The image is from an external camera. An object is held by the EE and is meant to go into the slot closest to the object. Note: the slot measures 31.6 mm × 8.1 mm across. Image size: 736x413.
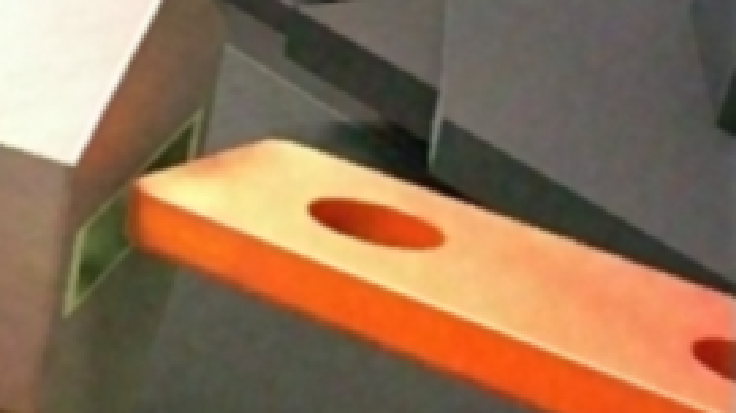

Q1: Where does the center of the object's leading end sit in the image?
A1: [196, 184]
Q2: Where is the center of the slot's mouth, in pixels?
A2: [137, 207]
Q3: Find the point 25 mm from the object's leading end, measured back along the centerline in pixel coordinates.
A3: [433, 274]
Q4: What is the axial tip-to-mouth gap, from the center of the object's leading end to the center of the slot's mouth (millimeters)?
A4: 6
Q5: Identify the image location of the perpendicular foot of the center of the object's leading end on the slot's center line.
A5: [191, 223]
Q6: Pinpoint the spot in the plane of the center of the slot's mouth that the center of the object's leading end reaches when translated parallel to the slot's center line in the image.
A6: [141, 168]
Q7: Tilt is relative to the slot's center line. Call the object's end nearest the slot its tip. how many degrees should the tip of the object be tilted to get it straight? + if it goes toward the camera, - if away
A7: +13.0°
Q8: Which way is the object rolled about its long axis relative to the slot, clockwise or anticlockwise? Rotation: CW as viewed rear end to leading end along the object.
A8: clockwise
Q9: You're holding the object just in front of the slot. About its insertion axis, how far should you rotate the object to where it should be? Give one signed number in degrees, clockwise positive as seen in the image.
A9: -7.0°
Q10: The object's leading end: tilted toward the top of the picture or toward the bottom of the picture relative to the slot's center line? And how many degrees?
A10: 4.2 degrees up
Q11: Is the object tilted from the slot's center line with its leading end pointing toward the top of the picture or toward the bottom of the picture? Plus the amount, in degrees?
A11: 4.2 degrees up
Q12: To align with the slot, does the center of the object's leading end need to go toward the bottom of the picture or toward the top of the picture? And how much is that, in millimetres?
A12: 4 mm down
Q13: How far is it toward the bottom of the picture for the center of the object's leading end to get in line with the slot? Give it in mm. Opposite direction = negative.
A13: +4
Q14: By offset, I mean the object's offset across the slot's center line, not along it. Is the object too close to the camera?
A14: Yes.
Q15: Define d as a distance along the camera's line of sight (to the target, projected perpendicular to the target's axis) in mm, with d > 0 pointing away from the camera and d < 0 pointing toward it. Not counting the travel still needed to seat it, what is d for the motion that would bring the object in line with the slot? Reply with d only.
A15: 3
